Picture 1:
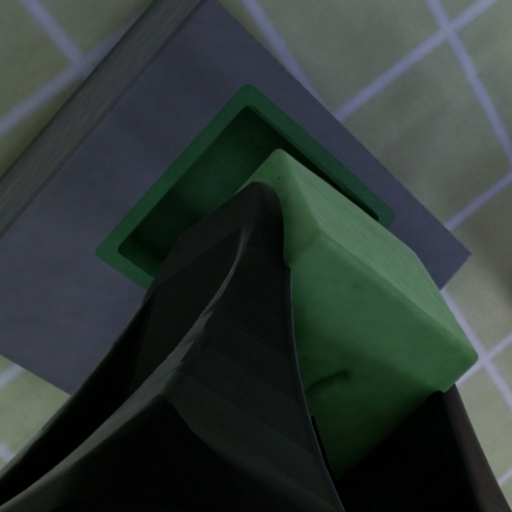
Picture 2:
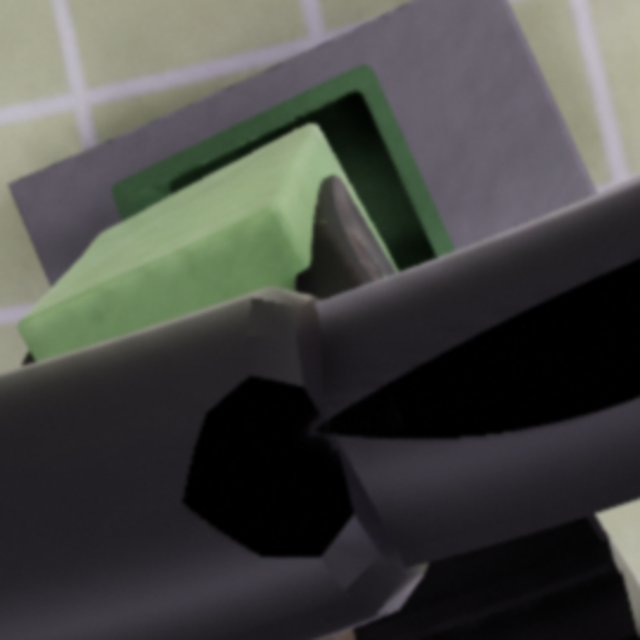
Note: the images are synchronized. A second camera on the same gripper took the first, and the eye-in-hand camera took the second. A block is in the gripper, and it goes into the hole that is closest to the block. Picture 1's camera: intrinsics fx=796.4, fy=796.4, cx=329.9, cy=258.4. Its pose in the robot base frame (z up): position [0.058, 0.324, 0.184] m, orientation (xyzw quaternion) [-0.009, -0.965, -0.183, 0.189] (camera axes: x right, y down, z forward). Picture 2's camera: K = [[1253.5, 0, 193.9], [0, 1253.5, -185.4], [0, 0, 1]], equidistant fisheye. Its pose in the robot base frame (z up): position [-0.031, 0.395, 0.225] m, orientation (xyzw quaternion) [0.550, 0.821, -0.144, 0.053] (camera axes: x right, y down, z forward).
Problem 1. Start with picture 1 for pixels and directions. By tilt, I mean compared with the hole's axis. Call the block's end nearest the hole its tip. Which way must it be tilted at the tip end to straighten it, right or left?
left
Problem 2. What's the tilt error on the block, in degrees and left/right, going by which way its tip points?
9° right
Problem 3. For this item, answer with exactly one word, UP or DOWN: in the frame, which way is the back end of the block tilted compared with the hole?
DOWN
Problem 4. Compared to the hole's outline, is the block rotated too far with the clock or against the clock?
against
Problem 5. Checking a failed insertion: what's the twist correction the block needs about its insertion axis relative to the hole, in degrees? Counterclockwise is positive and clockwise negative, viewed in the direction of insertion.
-3°
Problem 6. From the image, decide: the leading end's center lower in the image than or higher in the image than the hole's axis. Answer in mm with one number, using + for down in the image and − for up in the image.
0
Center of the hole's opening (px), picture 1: (256, 233)
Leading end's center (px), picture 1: (288, 270)
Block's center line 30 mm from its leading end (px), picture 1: (324, 360)
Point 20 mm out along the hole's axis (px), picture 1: (287, 268)
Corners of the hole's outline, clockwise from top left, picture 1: (250, 95), (381, 218), (261, 354), (115, 250)
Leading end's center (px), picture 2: (262, 285)
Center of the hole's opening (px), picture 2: (292, 258)
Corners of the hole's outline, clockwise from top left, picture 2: (125, 190), (359, 87), (466, 322), (226, 417)
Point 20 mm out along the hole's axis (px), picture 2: (267, 281)
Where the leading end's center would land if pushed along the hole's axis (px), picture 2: (289, 259)
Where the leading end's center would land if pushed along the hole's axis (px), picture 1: (254, 232)
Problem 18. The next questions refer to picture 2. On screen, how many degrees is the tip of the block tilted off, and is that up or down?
9°, up
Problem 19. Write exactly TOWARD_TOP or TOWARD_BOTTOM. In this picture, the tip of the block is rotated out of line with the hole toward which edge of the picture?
TOWARD_TOP
